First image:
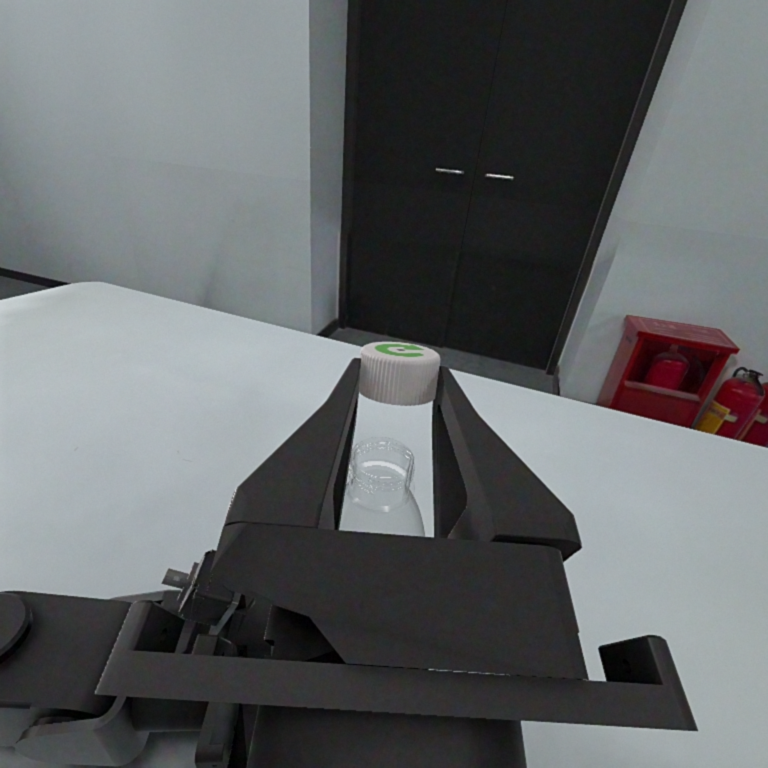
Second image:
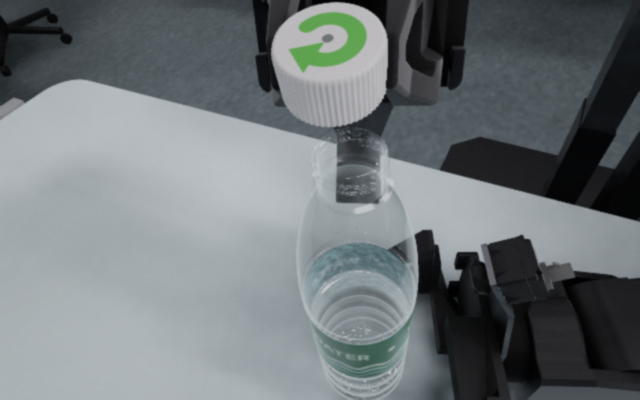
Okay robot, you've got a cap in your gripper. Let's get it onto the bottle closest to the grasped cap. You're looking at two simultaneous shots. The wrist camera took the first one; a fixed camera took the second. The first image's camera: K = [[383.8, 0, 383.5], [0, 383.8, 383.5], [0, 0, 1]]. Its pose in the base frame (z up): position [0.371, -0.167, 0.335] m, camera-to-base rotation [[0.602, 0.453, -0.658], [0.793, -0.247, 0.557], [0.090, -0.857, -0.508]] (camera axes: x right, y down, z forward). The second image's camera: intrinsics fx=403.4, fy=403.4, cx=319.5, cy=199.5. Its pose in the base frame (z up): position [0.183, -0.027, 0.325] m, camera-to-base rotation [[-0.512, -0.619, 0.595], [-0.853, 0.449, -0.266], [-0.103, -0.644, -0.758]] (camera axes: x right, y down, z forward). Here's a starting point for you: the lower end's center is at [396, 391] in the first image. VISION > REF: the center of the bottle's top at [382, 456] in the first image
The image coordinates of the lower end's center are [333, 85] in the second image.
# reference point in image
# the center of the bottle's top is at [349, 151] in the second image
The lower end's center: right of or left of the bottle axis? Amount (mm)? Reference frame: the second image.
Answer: Left, 3 mm
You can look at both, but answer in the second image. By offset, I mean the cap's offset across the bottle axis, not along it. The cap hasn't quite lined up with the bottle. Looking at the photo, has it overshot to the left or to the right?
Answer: It has overshot to the left.
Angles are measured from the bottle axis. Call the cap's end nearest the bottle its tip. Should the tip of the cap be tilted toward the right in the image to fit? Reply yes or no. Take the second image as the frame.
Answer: no
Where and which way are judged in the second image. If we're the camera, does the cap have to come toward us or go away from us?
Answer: away from us
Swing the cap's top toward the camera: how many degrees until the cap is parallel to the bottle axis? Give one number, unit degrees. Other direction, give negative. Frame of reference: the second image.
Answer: -12
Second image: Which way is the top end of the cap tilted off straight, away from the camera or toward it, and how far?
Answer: Toward the camera, 12 degrees
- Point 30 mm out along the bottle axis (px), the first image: [389, 398]
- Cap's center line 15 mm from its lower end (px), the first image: [400, 354]
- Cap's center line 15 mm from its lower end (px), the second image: [328, 44]
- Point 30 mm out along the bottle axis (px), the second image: [344, 79]
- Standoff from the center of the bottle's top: 31 mm
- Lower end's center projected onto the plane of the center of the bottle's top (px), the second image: [340, 159]
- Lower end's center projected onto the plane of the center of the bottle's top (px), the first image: [389, 450]
